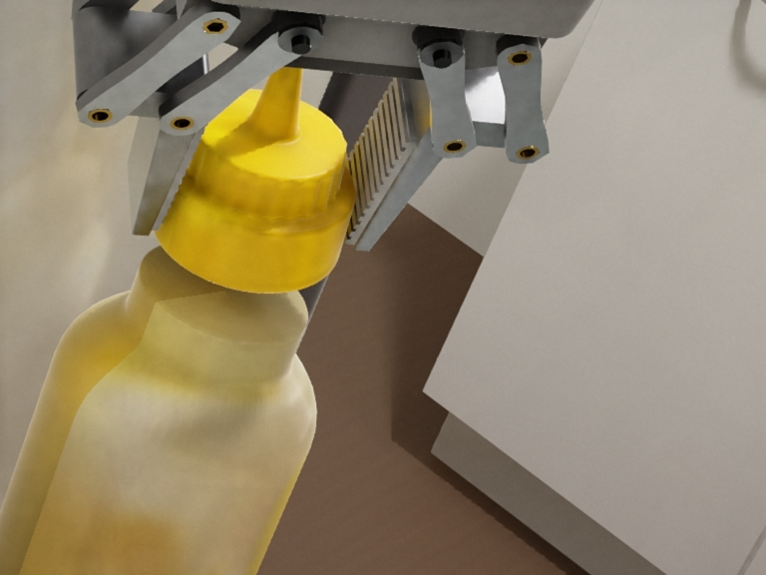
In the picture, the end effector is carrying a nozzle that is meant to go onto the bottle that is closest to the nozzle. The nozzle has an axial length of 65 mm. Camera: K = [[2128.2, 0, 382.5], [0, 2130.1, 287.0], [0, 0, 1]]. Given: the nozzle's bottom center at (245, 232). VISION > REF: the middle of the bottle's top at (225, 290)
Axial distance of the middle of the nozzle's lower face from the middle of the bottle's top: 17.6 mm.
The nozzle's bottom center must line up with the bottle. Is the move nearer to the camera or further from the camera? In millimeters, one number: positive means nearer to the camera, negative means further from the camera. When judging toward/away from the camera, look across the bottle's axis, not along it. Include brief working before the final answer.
Bottom at (245, 232), bottle at (225, 290)
Gap along the axis ≈ 17.6 mm
Pushed straight on, it lands at (225, 283)
Its miss has a component of 7.2 px further from the camera
Scale that way ≈ 1.81 px/mm
Offset = 7.2 / 1.81 = 4.0 mm
=> +4.0
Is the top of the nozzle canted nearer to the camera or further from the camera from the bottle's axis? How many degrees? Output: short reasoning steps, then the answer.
Bottom at (245, 232)
50 mm back along its center line: (283, 83)
If it were straight, that would be at (305, 78)
The difference has a component of 10.1 px nearer to the camera
At about 1.59 px/mm, that's 10.1 / 1.59 = 6.4 mm
Its top leans asin(6.4 / 50) = 7° that way, so its bottom points further from the camera
=> Nearer, 7°
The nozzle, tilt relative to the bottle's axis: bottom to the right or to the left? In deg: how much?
Right, 5°
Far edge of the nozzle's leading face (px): (264, 180)
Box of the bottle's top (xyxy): [141, 238, 307, 344]
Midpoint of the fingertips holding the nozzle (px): (249, 207)
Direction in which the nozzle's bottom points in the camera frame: [-0.24, 0.77, 0.60]
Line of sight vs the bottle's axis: 59°
